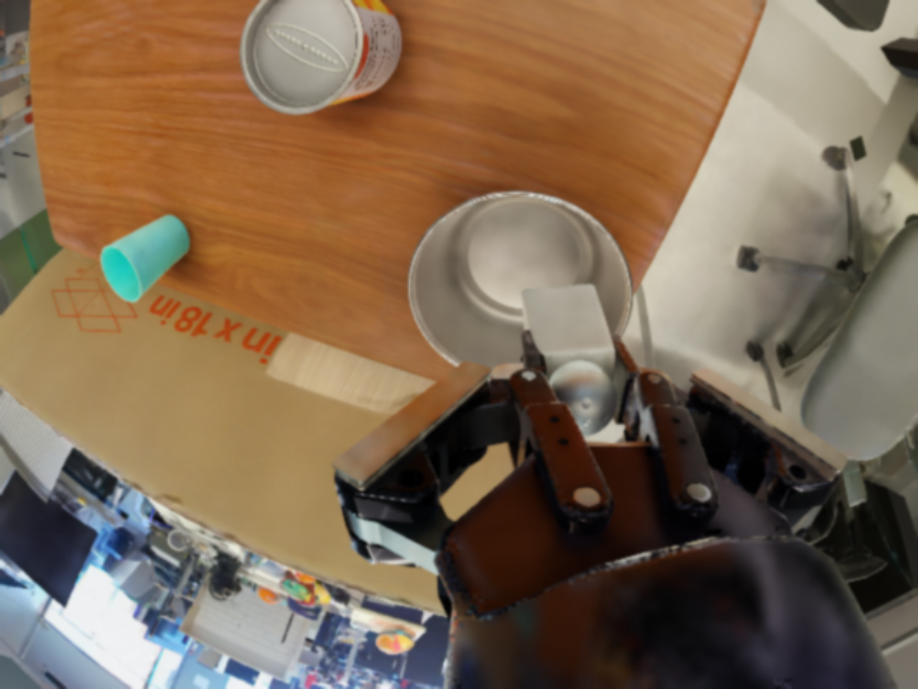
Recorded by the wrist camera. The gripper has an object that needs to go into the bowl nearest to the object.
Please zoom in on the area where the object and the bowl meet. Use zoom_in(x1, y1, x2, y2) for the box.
zoom_in(210, 119, 780, 689)
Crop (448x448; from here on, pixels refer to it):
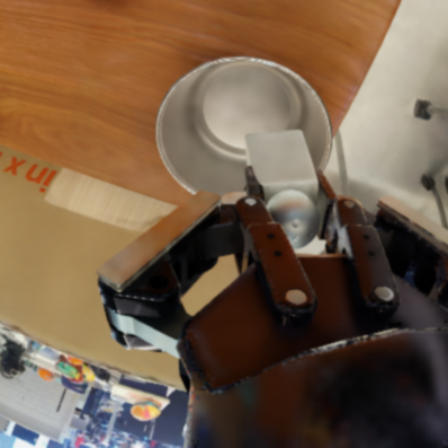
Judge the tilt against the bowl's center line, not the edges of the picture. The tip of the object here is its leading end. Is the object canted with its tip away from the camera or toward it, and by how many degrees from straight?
Tip away from the camera, 9°
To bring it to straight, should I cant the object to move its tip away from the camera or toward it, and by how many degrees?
Tip toward the camera, 9°
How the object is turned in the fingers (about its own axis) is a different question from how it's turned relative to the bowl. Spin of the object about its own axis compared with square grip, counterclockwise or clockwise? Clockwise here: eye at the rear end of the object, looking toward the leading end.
counterclockwise
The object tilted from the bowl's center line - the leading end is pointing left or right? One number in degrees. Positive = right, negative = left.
-6
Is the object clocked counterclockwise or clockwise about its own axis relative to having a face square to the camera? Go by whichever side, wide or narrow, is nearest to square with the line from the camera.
clockwise
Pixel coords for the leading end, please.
(274,157)
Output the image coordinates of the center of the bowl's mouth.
(242,144)
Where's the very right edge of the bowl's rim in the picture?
(327,150)
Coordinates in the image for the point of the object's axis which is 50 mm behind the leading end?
(286,201)
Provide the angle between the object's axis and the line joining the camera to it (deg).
27 deg
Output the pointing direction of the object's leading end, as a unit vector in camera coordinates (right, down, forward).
[0.09, -0.49, 0.87]
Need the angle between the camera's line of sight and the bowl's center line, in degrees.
32 deg
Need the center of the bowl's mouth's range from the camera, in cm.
21.7 cm
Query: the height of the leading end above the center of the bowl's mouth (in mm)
11.5 mm
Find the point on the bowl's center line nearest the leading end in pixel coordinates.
(241,154)
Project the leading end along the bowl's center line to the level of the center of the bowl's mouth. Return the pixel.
(274,147)
